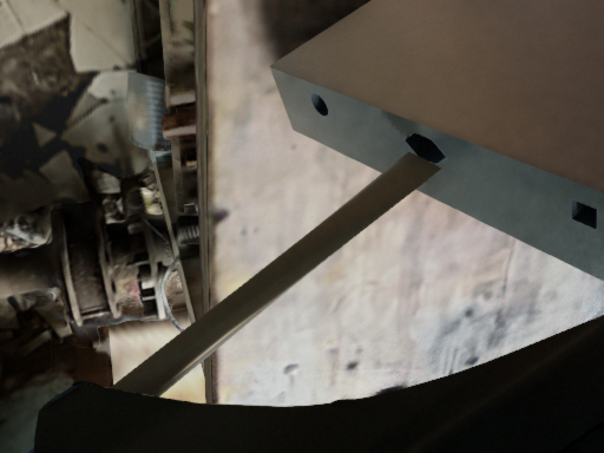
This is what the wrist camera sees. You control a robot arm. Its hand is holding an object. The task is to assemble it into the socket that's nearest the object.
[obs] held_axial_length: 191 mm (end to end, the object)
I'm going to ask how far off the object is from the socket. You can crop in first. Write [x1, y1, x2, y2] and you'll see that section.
[320, 90, 500, 270]
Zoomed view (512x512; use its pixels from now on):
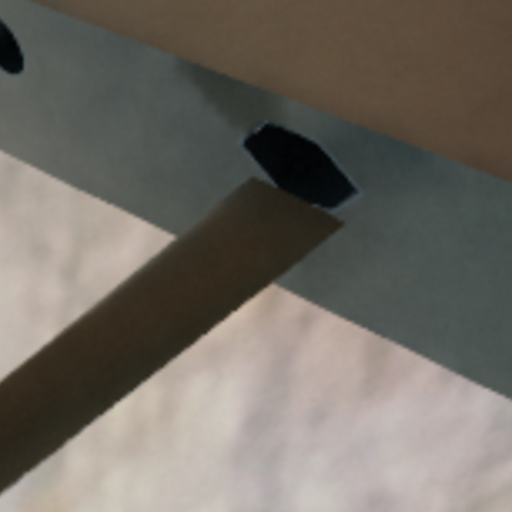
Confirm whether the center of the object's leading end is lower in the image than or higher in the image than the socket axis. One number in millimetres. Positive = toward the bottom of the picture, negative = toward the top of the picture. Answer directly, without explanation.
2.5
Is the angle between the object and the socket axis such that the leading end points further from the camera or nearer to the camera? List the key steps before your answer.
Leading end at [297, 199]
30 mm back along its center line: [63, 387]
If it were straight, that would be at [67, 379]
The difference has a component of 9.3 px further from the camera
At about 3.85 px/mm, that's 9.3 / 3.85 = 2.4 mm
Its back end leans asin(2.4 / 30) = 5° that way, so its leading end points nearer to the camera
So: nearer
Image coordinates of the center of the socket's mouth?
[297, 166]
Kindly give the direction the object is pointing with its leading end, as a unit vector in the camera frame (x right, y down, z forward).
[0.77, -0.60, 0.22]
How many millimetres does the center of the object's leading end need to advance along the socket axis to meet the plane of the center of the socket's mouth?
2.3 mm
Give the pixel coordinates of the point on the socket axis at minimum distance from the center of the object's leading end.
[281, 179]
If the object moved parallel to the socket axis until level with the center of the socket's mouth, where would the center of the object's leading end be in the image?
[314, 186]
